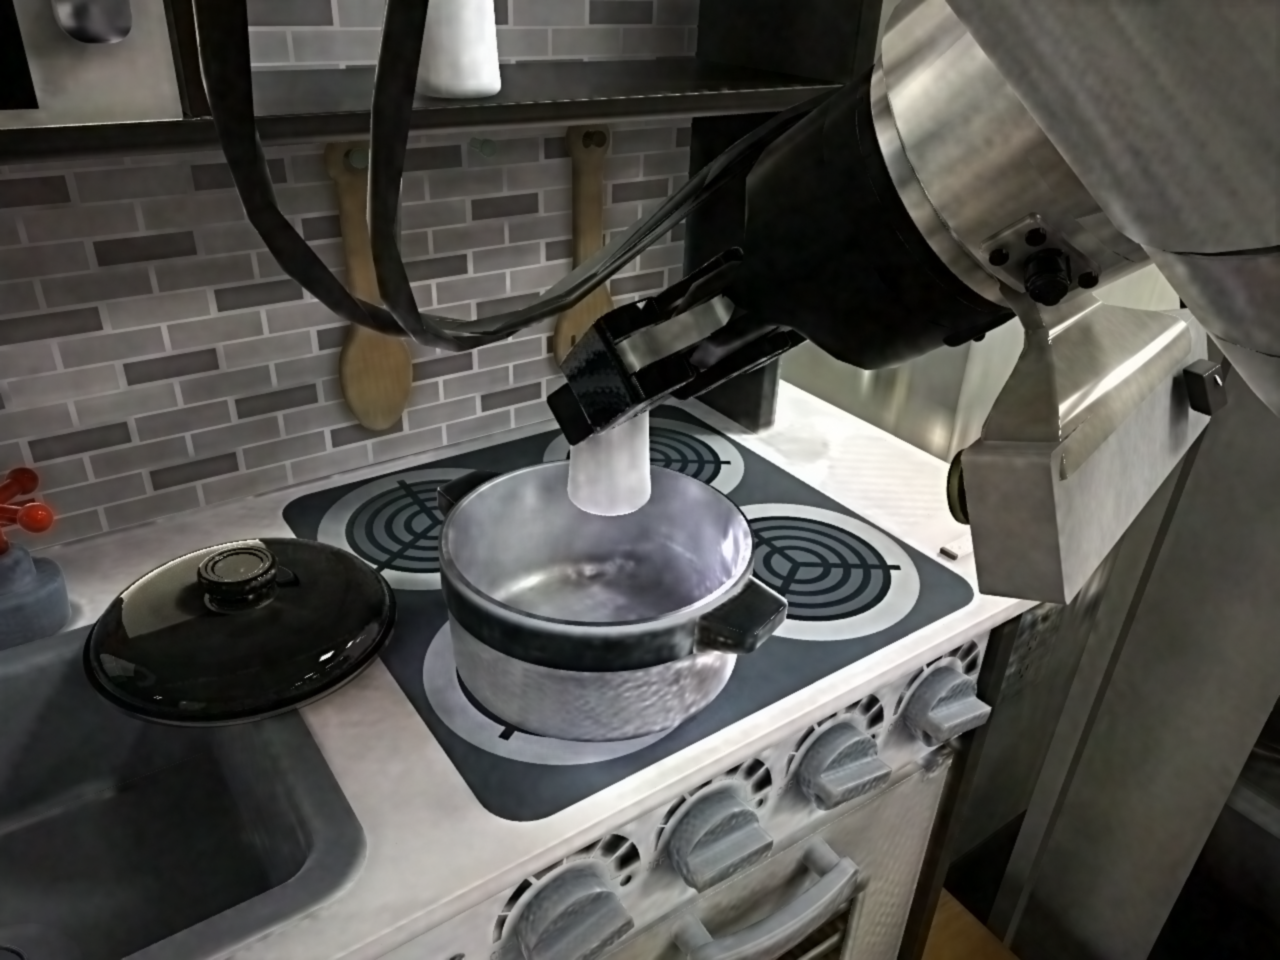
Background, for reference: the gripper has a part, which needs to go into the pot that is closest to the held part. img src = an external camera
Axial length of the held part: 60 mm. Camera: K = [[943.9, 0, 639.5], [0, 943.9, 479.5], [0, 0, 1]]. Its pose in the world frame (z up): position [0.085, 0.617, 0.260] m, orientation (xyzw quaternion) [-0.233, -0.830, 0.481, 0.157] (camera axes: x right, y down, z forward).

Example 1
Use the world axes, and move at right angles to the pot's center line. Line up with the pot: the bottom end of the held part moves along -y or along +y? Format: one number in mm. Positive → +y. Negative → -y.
+17.9

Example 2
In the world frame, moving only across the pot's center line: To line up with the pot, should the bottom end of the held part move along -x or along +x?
+x

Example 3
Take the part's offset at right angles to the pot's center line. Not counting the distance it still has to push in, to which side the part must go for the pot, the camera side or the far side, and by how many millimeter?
To the camera side, 23.6 mm.

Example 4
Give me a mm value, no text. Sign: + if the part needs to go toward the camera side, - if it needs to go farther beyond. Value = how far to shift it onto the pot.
23.6

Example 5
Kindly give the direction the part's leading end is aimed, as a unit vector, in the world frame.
[-0.01, 0.00, -1.00]

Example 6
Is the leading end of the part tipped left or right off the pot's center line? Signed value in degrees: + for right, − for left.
+0.5

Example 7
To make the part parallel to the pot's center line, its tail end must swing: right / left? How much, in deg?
0.5° right

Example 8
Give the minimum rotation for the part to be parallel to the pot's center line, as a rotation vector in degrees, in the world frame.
[0, 0, 0]

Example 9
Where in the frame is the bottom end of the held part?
(609, 496)

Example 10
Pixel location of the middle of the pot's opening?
(598, 530)

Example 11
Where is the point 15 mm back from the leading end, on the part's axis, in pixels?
(609, 465)

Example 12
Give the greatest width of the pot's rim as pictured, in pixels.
297

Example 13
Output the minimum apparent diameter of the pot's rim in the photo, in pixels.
159

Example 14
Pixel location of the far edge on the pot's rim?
(600, 460)

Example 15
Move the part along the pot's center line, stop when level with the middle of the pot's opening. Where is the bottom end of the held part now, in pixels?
(609, 499)

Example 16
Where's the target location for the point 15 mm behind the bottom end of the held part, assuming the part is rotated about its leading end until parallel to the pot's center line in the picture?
(610, 465)

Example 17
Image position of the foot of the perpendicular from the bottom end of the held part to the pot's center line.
(598, 526)
